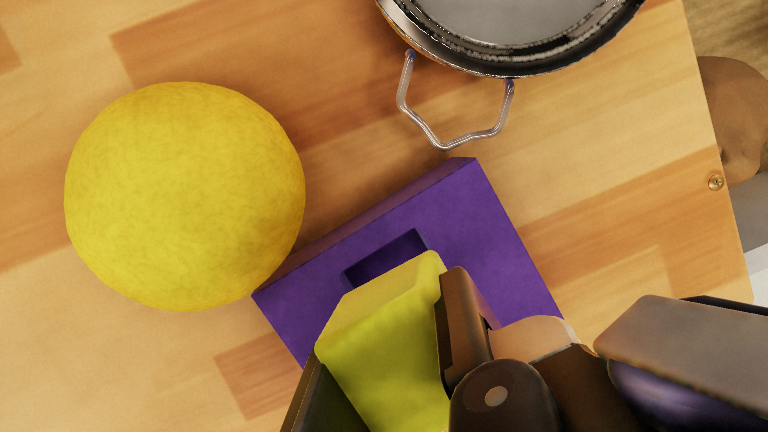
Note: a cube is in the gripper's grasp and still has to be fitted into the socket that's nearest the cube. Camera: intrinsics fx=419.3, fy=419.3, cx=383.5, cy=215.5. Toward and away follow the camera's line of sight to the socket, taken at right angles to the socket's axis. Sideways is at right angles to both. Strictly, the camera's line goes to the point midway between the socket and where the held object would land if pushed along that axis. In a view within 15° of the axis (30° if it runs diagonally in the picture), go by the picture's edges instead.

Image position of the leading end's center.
[413, 316]
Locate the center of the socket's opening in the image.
[400, 288]
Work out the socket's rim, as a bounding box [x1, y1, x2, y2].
[336, 225, 462, 349]
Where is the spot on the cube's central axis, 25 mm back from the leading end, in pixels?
[406, 367]
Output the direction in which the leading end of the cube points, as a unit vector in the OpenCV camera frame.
[0.12, -0.19, 0.97]
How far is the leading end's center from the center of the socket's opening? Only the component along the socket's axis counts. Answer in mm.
25.0 mm
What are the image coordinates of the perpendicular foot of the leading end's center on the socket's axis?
[414, 318]
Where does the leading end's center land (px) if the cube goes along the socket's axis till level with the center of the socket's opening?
[399, 287]
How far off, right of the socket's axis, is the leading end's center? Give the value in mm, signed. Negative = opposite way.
-0.1
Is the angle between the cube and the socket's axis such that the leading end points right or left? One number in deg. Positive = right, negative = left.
13
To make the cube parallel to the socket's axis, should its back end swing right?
Yes
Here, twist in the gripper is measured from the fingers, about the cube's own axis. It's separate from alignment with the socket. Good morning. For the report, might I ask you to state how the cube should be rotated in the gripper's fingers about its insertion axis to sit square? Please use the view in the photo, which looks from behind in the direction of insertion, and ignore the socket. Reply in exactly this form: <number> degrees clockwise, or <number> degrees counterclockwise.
2 degrees counterclockwise
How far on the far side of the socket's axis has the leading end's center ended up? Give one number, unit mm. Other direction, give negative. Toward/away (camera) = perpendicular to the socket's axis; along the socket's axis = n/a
-0.5
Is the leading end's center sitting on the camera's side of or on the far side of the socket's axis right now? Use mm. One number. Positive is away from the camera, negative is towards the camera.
-0.5
